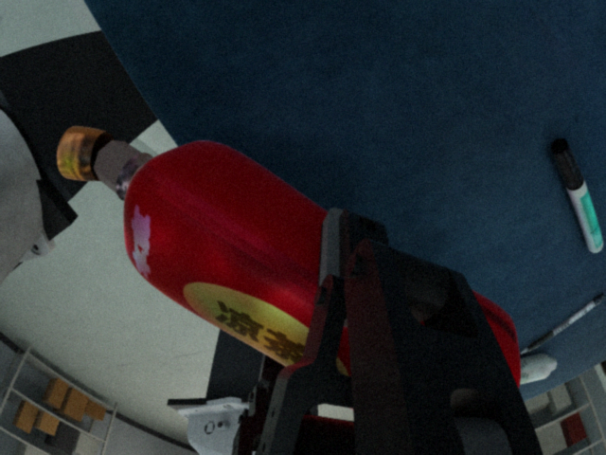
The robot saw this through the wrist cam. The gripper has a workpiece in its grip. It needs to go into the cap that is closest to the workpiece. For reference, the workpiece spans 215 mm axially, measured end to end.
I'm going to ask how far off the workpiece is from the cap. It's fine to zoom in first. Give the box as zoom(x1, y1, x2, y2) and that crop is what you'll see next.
zoom(30, 60, 250, 280)
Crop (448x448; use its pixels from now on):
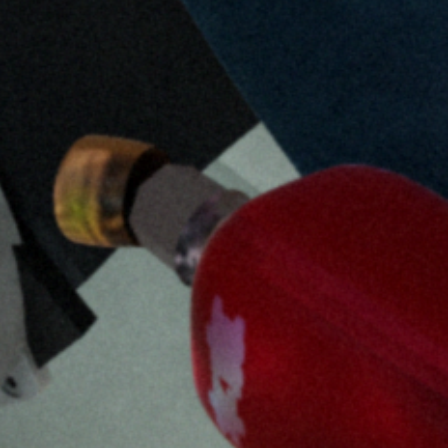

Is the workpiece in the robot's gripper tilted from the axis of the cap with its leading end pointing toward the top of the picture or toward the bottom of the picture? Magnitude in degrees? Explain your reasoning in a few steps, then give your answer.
Leading end at [165, 204]
50 mm back along its center line: [290, 293]
If it were straight, that would be at [334, 231]
The difference has a component of 65.4 px toward the bottom of the picture
At about 4.16 px/mm, that's 65.4 / 4.16 = 15.7 mm
Its tail end leans asin(15.7 / 50) = 18° that way, so its leading end points toward the top of the picture
Answer: up, 18°

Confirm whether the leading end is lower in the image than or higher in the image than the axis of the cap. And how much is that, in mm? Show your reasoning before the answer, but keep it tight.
Leading end at [165, 204], cap at [149, 197]
Gap along the axis ≈ 6.3 mm
Pushed straight in, it lands at [147, 202]
Its miss has a component of 5.2 px toward the bottom of the picture
Scale that way ≈ 3.7 px/mm
Offset = 5.2 / 3.7 = 1.4 mm
Answer: lower, 1.4 mm

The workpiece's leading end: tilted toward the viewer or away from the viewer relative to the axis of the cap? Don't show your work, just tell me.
away
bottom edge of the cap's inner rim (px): [141, 245]
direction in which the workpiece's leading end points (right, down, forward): [-0.85, -0.51, 0.13]
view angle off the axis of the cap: 58°
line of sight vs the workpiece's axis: 46°
